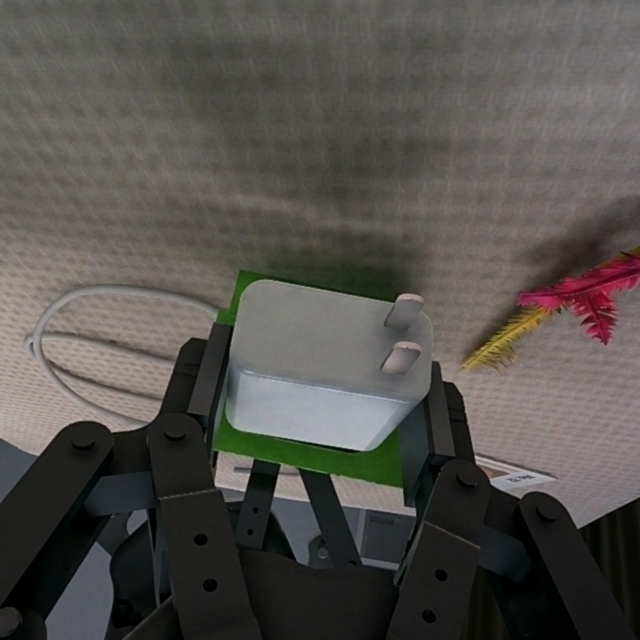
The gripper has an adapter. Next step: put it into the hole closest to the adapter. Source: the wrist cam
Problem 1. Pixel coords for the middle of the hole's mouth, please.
x=306, y=402
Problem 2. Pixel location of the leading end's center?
x=307, y=401
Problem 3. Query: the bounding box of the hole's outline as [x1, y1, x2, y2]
[221, 345, 389, 460]
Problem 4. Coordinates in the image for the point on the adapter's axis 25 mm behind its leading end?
x=319, y=374
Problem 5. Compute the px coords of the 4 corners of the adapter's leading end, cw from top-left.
x=237, y=350, x=387, y=376, x=380, y=455, x=222, y=428
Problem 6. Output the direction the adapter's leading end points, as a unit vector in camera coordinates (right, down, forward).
[-0.16, 0.43, 0.89]
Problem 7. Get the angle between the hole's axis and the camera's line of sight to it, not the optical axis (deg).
2
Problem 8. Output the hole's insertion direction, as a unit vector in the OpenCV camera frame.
[-0.05, 0.15, 0.99]
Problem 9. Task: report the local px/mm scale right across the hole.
2.9
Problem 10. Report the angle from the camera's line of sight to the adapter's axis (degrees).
20
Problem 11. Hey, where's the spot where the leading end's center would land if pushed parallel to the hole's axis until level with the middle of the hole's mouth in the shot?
x=306, y=402
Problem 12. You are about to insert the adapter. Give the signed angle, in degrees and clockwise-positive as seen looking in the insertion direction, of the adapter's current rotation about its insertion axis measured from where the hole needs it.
-3°
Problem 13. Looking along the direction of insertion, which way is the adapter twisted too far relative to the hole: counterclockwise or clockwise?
counterclockwise
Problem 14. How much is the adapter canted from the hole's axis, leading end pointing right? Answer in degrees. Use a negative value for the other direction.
-6
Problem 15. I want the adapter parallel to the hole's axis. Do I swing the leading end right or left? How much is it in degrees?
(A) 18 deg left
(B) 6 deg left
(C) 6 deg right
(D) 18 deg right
C
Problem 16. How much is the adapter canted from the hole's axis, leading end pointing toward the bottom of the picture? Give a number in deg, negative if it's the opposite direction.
+17
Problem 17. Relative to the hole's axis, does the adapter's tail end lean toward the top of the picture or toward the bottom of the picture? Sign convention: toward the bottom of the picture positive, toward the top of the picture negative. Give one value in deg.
-17
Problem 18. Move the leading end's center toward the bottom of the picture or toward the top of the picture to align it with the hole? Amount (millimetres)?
0.1 mm up
